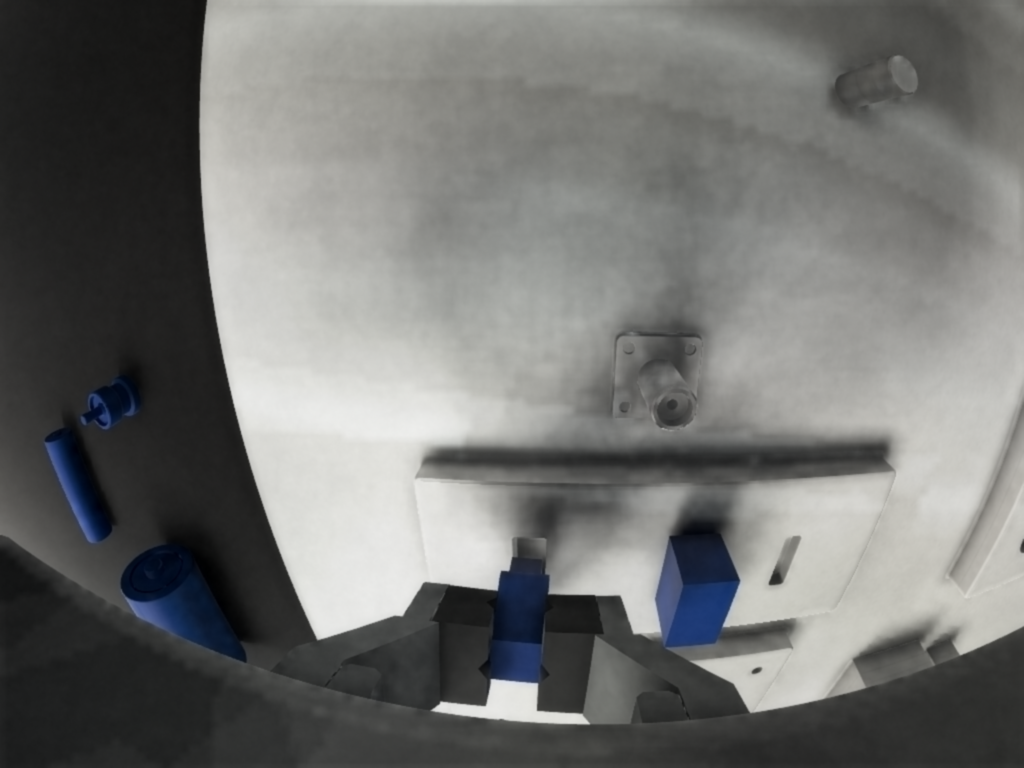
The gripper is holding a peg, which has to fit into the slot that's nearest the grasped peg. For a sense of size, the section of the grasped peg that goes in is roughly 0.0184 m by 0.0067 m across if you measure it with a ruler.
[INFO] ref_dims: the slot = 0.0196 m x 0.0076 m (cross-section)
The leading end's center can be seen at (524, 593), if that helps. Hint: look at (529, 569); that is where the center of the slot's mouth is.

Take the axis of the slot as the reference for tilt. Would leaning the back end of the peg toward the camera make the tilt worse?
Yes
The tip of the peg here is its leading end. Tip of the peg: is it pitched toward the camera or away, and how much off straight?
Away, 16°
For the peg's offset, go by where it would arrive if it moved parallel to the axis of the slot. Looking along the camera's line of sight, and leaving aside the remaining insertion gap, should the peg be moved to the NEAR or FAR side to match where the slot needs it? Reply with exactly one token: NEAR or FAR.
NEAR
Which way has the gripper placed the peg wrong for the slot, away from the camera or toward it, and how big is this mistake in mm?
Away from the camera, 2 mm.
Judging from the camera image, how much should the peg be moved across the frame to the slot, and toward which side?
1 mm toward the right
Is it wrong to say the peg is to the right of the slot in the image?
Yes
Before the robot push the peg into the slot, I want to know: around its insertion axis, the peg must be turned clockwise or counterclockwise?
Counterclockwise
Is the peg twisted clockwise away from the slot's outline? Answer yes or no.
Yes
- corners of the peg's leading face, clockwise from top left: (512, 556), (542, 559), (535, 626), (507, 624)
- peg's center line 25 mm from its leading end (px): (515, 661)
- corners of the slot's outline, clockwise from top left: (512, 537), (546, 538), (545, 597), (514, 596)
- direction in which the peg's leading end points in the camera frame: [0.08, -0.09, 0.99]
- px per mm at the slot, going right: 4.3
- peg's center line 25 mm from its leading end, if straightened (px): (514, 685)
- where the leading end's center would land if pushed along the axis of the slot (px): (525, 576)
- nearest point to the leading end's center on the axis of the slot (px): (527, 586)
